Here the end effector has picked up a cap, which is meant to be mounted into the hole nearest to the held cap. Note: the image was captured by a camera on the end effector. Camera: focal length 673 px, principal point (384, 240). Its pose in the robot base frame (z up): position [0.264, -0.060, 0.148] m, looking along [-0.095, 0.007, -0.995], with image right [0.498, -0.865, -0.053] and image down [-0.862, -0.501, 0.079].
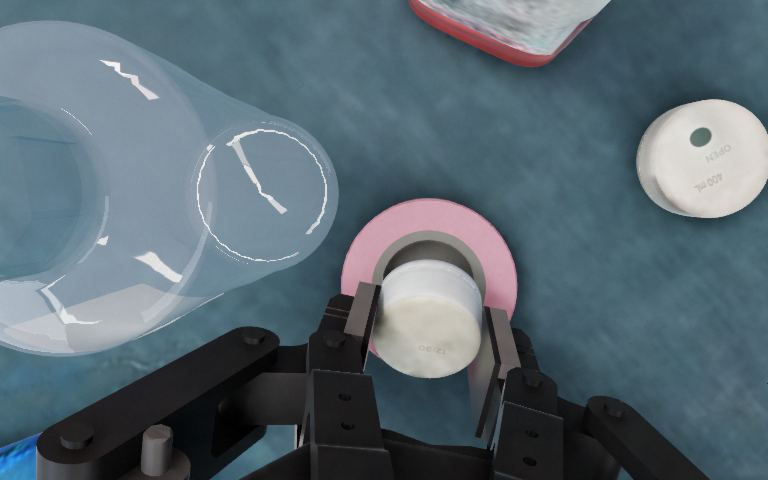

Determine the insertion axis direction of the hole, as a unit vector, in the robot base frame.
[0.00, 0.00, -1.00]
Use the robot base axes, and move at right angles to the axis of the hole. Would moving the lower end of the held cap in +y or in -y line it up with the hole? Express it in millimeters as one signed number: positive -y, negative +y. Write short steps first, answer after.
Move right ≈ 0.1 mm, along [0.50, -0.87, 0.00]
Move down in the image ≈ 0.5 mm, along [-0.87, -0.50, 0.00]
y: 0.1 × -0.87 + 0.5 × -0.5 = -0.3 mm
Answer: 0.3
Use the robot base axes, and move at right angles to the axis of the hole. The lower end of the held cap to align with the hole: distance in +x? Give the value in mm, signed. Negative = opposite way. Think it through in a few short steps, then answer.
Move right ≈ 0.1 mm, along [0.50, -0.87, 0.00]
Move down in the image ≈ 0.5 mm, along [-0.87, -0.50, 0.00]
x: 0.1 × 0.5 + 0.5 × -0.87 = -0.4 mm
Answer: -0.4
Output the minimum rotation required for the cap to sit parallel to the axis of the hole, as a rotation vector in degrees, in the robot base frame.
[-11, 27, 0]
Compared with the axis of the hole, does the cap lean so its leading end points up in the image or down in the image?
up
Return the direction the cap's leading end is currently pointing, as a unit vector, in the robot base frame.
[0.45, 0.19, -0.87]
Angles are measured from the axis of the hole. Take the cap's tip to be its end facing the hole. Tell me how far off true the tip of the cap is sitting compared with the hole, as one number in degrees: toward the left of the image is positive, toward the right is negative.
-4°
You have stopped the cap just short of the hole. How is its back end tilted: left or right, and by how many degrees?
Left, 4°
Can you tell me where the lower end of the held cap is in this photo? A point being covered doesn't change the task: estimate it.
(429, 300)
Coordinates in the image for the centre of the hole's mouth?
(428, 287)
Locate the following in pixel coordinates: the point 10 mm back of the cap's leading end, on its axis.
(427, 322)
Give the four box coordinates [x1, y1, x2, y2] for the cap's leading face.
[378, 258, 481, 339]
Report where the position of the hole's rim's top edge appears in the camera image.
(428, 240)
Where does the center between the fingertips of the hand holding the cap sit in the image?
(425, 333)
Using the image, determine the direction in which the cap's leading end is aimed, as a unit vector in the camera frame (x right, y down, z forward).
[0.11, -0.55, 0.83]
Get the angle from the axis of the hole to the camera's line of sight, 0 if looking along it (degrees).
9
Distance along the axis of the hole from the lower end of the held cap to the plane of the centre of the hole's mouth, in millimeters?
Unclear when looking along the axis: probably 20 to 45 mm. A look from the side would help.
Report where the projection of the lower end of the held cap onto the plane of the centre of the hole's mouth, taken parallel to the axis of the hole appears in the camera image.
(428, 285)
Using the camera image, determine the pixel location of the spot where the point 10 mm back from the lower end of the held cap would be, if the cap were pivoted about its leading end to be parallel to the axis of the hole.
(429, 306)
